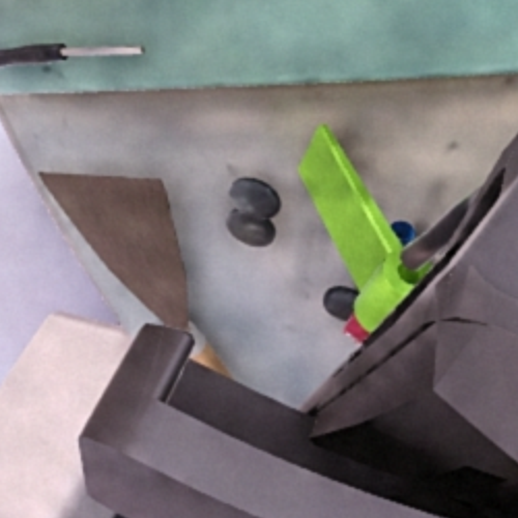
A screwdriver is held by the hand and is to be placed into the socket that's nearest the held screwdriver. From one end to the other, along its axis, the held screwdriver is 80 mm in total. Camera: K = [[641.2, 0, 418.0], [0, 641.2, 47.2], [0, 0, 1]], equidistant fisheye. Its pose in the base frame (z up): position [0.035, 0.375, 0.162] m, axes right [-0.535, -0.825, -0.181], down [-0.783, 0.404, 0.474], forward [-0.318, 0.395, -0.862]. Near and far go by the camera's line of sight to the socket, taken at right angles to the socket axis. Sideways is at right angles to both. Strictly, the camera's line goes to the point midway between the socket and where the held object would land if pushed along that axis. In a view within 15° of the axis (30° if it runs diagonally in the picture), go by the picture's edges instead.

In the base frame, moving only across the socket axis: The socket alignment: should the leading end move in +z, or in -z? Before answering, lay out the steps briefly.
Move right ≈ 2.6 mm, along [-0.81, -0.51, 0.29]
Move away from the camera ≈ 4.1 mm, along [-0.25, -0.15, -0.96]
z: 2.6 × 0.29 + 4.1 × -0.96 = -3.2 mm
Answer: -z

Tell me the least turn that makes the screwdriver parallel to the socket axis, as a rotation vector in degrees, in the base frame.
[5, 3, 10]

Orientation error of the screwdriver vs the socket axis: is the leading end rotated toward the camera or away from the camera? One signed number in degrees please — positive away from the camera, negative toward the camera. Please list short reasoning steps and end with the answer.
Leading end at (411, 259)
20 mm back along its center line: (451, 229)
If it were straight, that would be at (441, 217)
The difference has a component of 2.8 px toward the camera
At about 2.51 px/mm, that's 2.8 / 2.51 = 1.1 mm
Its rear end leans asin(1.1 / 20) = 3° that way, so its leading end points away from the camera
Answer: 3

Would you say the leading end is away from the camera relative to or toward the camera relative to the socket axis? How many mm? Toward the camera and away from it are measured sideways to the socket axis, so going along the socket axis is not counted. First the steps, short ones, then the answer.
Leading end at (411, 259), socket at (411, 273)
Gap along the axis ≈ 9.5 mm
Pushed straight in, it lands at (397, 276)
Its miss has a component of 10.0 px toward the camera
Scale that way ≈ 2.46 px/mm
Offset = 10.0 / 2.46 = 4.1 mm
Answer: toward, 4.1 mm

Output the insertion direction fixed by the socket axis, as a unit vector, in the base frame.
[-0.53, 0.85, 0.00]

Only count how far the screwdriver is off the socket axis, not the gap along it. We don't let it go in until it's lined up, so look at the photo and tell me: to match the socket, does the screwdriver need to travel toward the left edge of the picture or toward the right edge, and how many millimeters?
Toward the right edge, 2.6 mm

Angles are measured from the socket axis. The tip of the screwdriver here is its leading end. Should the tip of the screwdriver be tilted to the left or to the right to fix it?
The tip should be tilted to the right.

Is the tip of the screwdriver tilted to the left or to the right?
The tip is tilted to the left.

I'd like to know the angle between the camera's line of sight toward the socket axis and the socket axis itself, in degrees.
42 deg

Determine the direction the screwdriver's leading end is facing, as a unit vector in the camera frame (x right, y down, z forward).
[-0.54, 0.61, 0.58]
